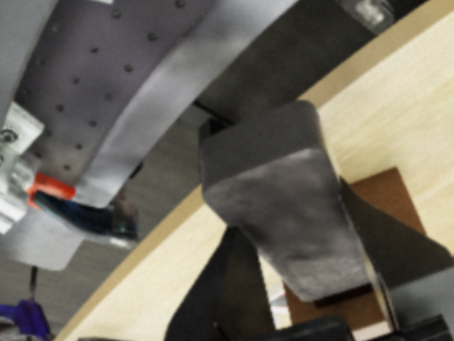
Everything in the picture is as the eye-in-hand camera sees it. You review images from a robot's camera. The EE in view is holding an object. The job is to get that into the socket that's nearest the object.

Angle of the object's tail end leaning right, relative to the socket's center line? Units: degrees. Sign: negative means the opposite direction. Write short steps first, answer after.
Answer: Leading end at (337, 272)
50 mm back along its center line: (314, 237)
If it were straight, that would be at (312, 243)
The difference has a component of 1.7 px right
At about 1.78 px/mm, that's 1.7 / 1.78 = 1.0 mm
Its tail end leans asin(1.0 / 50) = 1° that way, so its leading end points left
Answer: 1
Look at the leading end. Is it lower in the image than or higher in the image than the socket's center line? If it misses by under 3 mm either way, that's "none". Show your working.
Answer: Leading end at (337, 272), socket at (349, 275)
Gap along the axis ≈ 4.6 mm
Pushed straight in, it lands at (339, 274)
Its miss has a component of 2.5 px up in the image
Scale that way ≈ 1.43 px/mm
Offset = 2.5 / 1.43 = 1.7 mm
Answer: none
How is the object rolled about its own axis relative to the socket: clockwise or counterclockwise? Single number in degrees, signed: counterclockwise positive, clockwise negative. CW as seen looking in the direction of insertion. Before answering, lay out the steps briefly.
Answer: Across its leading end, its midline runs from (305, 283) to (369, 260)
Matched to the socket, that would run from (305, 282) to (370, 261)
So it's rolled about 1° counterclockwise
Answer: 1
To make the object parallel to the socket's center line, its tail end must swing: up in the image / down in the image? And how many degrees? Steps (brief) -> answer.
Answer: Leading end at (337, 272)
50 mm back along its center line: (314, 237)
If it were straight, that would be at (312, 243)
The difference has a component of 5.9 px up in the image
At about 1.71 px/mm, that's 5.9 / 1.71 = 3.5 mm
Its tail end leans asin(3.5 / 50) = 4° that way, so its leading end points down in the image
Answer: 4° down
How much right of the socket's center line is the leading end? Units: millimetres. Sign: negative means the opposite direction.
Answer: -6.9
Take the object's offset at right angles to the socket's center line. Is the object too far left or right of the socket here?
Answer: left
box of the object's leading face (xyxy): [301, 244, 370, 300]
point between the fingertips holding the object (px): (292, 199)
